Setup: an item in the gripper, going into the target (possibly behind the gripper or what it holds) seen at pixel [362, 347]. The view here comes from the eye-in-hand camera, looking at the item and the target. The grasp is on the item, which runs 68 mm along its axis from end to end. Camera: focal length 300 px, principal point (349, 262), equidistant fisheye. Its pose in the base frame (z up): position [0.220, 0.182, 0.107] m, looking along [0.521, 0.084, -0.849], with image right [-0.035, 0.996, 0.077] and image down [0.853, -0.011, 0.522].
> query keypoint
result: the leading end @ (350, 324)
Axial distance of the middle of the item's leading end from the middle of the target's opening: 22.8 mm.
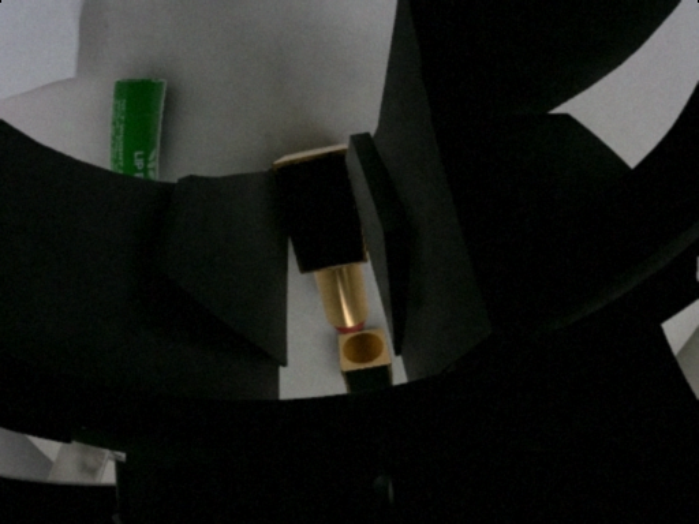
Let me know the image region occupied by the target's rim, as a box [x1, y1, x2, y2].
[342, 332, 383, 363]
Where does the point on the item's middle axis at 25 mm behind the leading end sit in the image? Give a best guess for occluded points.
(338, 270)
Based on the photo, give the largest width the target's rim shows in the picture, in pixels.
41 px
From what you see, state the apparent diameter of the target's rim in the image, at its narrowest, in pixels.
30 px
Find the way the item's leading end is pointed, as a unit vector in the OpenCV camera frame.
[0.18, 0.89, 0.43]
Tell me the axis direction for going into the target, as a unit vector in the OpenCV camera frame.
[0.16, 0.83, 0.53]
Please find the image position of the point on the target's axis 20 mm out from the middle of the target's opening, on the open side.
(357, 317)
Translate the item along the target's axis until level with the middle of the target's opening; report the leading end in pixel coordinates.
(357, 359)
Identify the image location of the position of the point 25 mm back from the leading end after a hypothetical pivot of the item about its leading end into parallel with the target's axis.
(339, 274)
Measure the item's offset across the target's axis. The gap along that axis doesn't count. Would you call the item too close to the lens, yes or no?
Yes
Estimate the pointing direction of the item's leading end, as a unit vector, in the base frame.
[0.97, 0.20, 0.11]
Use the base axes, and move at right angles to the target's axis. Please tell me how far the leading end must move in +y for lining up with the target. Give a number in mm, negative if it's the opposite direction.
3.0
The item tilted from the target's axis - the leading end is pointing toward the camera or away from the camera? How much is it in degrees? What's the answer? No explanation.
Toward, 6 degrees
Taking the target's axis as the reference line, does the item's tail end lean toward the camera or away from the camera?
Away
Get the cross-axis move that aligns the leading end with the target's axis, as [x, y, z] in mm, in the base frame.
[-0.6, 3.0, -6.5]
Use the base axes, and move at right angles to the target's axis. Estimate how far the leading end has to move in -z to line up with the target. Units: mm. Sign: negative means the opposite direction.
6.5
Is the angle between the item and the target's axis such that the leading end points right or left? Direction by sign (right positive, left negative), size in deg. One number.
0
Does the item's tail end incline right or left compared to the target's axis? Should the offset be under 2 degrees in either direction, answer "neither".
neither
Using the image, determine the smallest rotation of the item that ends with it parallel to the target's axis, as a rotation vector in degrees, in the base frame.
[-1, 6, -1]
